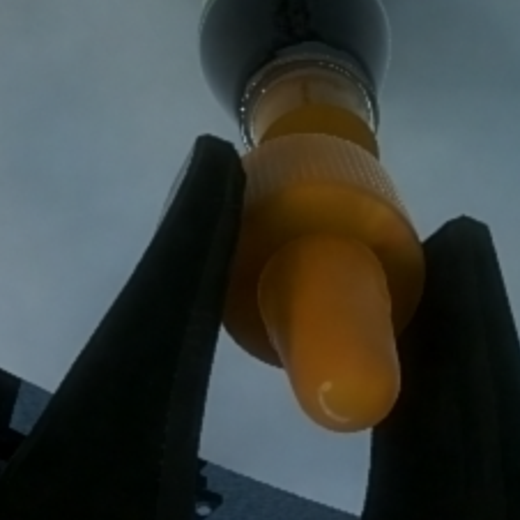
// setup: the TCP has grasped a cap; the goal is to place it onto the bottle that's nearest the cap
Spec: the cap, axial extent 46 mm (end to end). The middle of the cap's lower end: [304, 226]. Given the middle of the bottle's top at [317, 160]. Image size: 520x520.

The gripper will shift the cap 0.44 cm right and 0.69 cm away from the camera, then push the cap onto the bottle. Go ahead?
No. Swing the cap's rear end 3° left and 8° away from the camera, pivoting on its leading end. Then make that move, and push it straight on.
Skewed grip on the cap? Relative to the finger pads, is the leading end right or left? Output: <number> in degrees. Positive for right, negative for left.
0
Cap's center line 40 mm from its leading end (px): [345, 376]
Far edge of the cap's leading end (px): [320, 308]
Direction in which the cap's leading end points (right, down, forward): [-0.14, -0.36, 0.92]
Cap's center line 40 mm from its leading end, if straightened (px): [333, 416]
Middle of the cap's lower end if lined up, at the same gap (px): [337, 255]
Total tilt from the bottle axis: 9°
